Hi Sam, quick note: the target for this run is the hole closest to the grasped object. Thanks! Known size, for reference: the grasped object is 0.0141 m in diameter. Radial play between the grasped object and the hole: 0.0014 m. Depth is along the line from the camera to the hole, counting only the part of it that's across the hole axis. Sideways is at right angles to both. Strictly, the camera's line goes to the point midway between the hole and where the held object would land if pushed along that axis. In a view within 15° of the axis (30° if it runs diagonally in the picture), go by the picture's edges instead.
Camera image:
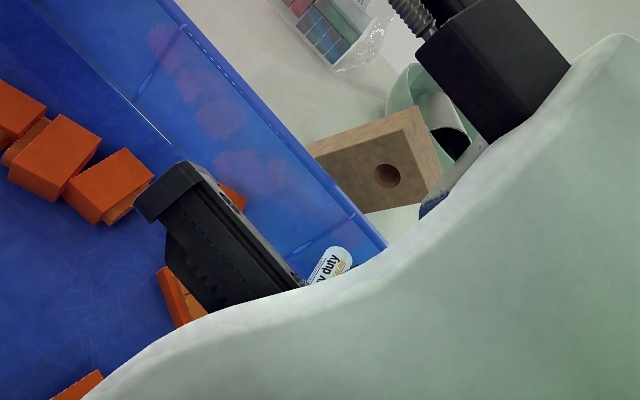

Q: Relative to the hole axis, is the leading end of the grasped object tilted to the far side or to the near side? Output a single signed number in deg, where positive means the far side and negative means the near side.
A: 5

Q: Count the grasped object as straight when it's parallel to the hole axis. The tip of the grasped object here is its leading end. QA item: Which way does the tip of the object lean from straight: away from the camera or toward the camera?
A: The tip leans 5° away from the camera.

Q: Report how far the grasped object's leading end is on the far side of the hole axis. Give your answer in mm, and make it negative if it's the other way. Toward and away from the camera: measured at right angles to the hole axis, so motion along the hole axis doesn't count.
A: 8

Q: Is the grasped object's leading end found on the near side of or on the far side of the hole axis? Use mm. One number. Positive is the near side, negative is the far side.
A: -8

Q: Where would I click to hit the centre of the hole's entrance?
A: (386, 176)

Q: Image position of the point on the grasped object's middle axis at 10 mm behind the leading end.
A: (331, 270)

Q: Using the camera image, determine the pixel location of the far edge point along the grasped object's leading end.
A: (333, 266)

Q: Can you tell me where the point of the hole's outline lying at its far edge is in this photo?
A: (380, 186)

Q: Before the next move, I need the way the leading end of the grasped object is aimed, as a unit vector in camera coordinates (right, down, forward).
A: [0.37, -0.47, 0.80]

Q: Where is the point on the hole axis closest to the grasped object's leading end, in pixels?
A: (345, 247)

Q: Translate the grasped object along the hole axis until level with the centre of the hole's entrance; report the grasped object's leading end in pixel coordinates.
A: (380, 185)
